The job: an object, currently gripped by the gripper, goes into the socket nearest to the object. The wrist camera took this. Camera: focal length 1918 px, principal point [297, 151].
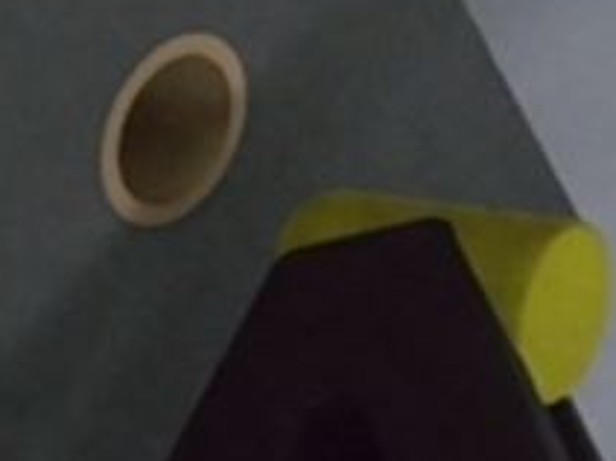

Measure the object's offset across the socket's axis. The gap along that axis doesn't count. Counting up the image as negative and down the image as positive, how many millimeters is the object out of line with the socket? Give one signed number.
+4 mm
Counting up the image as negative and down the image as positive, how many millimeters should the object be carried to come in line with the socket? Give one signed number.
-4 mm
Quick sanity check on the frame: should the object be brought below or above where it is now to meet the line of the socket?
Above
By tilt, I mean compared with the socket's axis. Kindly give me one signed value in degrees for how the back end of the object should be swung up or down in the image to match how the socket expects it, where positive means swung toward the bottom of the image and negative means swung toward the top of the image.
+10°
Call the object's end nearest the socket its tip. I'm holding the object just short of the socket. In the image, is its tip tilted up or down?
Down
